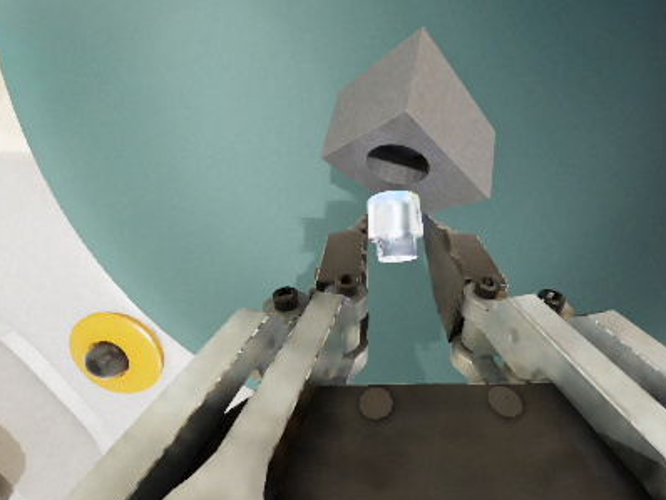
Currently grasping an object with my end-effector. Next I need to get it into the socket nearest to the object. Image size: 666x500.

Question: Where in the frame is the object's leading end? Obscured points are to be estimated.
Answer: (392, 198)
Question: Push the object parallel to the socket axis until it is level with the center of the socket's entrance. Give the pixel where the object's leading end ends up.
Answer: (398, 170)
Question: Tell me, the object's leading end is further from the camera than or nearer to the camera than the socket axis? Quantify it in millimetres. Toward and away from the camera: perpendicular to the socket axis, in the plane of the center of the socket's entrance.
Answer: 3.1 mm further
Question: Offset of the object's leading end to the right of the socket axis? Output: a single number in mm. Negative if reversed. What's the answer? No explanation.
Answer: 0.7
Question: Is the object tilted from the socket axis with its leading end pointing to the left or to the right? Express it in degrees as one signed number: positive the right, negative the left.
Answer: -15
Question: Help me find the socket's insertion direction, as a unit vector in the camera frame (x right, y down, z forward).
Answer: [0.18, -0.94, 0.30]
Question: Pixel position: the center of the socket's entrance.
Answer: (397, 166)
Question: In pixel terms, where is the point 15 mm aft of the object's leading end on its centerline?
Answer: (395, 232)
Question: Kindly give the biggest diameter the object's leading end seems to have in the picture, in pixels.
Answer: 52
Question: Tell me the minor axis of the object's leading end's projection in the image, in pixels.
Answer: 19
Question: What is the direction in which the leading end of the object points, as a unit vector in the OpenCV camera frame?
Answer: [-0.07, -0.98, 0.19]
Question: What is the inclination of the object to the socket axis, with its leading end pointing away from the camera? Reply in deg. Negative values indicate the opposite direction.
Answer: -6
